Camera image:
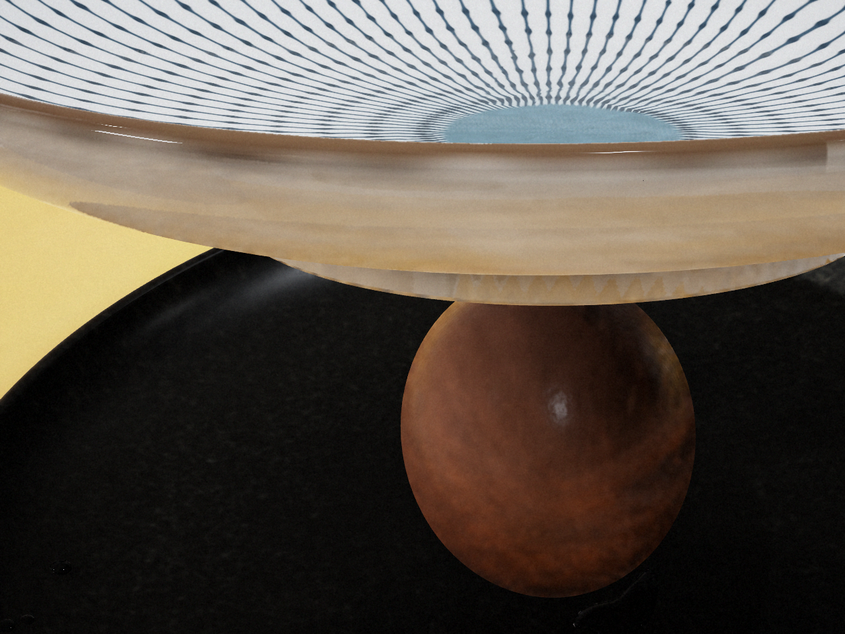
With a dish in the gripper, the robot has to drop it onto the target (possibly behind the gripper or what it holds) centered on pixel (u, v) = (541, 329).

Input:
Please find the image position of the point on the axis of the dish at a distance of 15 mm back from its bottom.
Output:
(553, 93)
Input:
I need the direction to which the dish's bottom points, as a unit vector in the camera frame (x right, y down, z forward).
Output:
[0.00, 0.94, 0.34]
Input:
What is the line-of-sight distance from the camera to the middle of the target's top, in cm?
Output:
32.6 cm
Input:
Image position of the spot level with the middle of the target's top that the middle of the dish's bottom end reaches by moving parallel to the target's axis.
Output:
(556, 327)
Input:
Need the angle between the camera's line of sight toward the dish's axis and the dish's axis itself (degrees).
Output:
73
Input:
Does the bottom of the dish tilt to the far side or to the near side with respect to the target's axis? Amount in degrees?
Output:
16° to the near side
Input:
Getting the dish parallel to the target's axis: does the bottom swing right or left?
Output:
Right
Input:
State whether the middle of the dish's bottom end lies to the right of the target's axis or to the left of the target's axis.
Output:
Right
